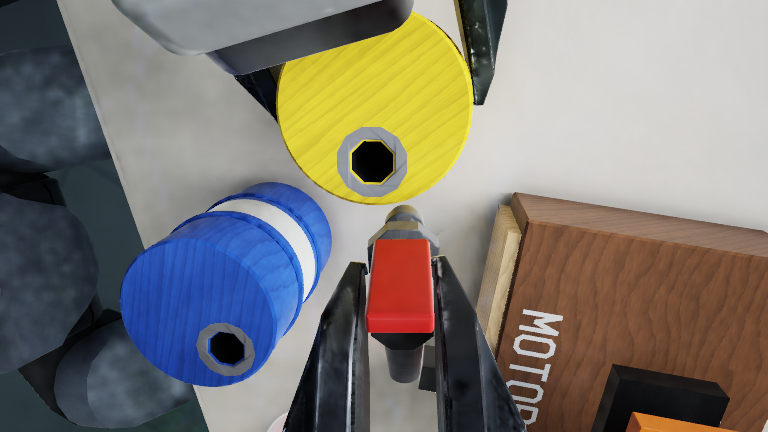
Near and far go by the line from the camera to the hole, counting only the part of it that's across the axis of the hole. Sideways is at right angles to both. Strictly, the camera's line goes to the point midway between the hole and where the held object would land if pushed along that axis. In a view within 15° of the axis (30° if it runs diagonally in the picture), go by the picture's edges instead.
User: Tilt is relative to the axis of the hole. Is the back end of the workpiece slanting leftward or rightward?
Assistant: It slants rightward.

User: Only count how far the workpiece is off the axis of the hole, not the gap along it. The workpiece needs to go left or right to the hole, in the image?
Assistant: Left

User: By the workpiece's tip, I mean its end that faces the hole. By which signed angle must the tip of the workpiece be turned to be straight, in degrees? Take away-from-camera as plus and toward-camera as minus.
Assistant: +8°

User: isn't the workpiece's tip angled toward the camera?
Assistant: yes

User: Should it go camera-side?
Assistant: Yes.

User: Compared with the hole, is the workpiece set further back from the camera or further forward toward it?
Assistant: Further back
